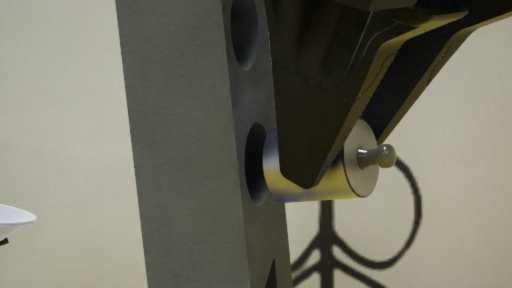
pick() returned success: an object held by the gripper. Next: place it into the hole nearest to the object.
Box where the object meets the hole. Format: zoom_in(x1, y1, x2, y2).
zoom_in(160, 10, 410, 260)
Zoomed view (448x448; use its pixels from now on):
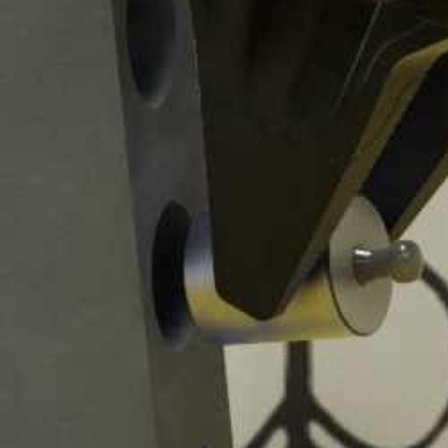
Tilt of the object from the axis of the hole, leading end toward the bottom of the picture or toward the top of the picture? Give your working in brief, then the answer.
Leading end at (217, 276)
30 mm back along its center line: (379, 263)
If it were straight, that would be at (392, 272)
The difference has a component of 9.3 px toward the top of the picture
At about 6.18 px/mm, that's 9.3 / 6.18 = 1.5 mm
Its tail end leans asin(1.5 / 30) = 3° that way, so its leading end points toward the bottom of the picture
Final answer: Down
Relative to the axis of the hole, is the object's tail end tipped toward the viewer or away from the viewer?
Toward
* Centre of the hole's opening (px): (176, 275)
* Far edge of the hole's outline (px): (199, 275)
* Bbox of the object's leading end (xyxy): [182, 206, 250, 345]
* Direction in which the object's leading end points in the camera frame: [-0.86, 0.07, 0.50]
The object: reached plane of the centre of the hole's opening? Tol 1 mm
No
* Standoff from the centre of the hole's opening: 7.7 mm
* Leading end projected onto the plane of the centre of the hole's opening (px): (173, 277)
